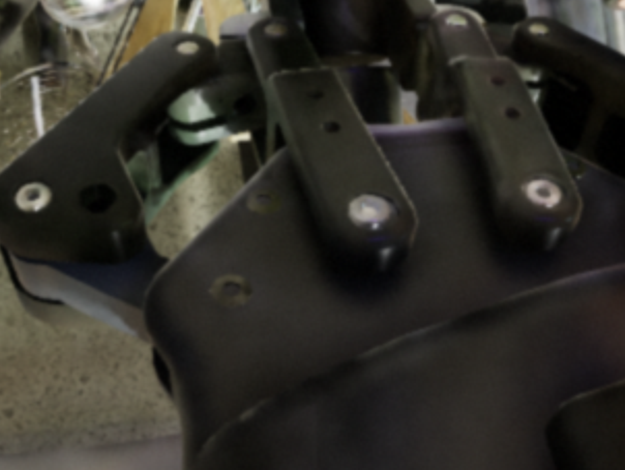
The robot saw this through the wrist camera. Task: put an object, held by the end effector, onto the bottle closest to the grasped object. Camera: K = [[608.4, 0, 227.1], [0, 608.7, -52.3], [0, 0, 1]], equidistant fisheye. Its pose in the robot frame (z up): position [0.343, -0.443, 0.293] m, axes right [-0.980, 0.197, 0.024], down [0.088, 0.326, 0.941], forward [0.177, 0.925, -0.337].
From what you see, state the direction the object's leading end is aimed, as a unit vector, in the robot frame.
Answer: [-0.01, 0.00, -1.00]
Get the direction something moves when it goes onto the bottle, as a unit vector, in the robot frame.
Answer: [0.00, 0.00, -1.00]
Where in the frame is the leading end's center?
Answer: (342, 73)
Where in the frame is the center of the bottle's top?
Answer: (342, 62)
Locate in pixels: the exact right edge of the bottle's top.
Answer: (389, 58)
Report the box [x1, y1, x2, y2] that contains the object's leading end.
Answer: [285, 64, 399, 80]
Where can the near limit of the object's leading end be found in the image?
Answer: (341, 65)
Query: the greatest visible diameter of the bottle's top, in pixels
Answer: 92
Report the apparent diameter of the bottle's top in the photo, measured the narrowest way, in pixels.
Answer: 14
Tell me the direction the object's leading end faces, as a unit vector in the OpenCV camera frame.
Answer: [-0.02, -0.94, 0.33]
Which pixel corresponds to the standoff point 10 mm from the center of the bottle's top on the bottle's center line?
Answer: (344, 99)
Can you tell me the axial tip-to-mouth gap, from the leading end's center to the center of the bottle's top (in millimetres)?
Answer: 3.3
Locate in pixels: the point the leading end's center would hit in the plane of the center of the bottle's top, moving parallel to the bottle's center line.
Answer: (341, 61)
